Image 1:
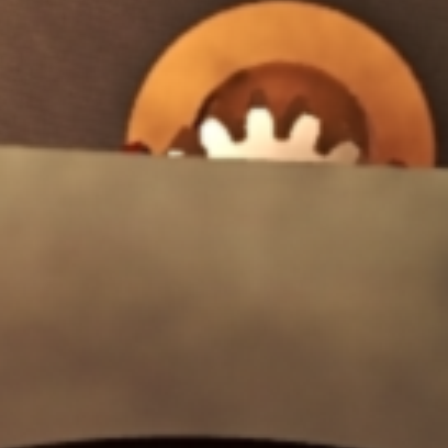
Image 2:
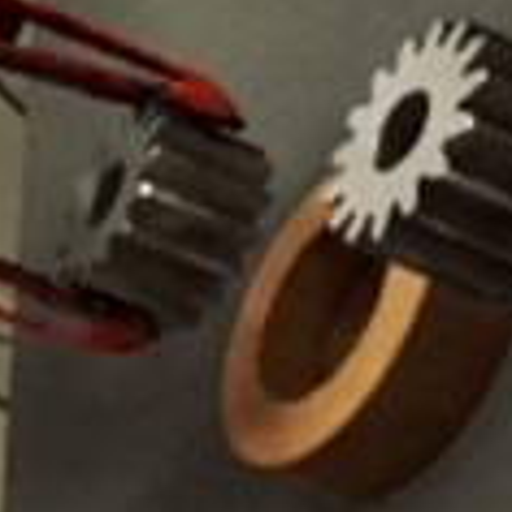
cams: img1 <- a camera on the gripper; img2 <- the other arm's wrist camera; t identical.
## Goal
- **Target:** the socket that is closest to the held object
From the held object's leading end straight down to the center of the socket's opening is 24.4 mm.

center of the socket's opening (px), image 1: (281, 158)
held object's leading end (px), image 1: (264, 194)
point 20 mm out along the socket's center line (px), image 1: (283, 176)
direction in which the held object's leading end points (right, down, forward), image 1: [0.01, -0.19, 0.98]
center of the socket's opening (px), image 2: (321, 304)
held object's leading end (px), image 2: (216, 241)
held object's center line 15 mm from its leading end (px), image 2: (150, 213)
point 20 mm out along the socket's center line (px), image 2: (234, 266)
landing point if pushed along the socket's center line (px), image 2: (321, 287)
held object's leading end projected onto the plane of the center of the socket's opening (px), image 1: (265, 171)

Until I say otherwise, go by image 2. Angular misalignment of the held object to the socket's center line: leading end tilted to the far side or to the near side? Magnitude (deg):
1.1° to the near side

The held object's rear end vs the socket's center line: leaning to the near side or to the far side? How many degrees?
1.1° to the far side

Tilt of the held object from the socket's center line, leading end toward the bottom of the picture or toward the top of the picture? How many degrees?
0.9° up

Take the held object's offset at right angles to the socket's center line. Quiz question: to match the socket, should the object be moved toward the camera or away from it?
Toward it

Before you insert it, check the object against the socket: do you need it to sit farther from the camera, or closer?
Closer
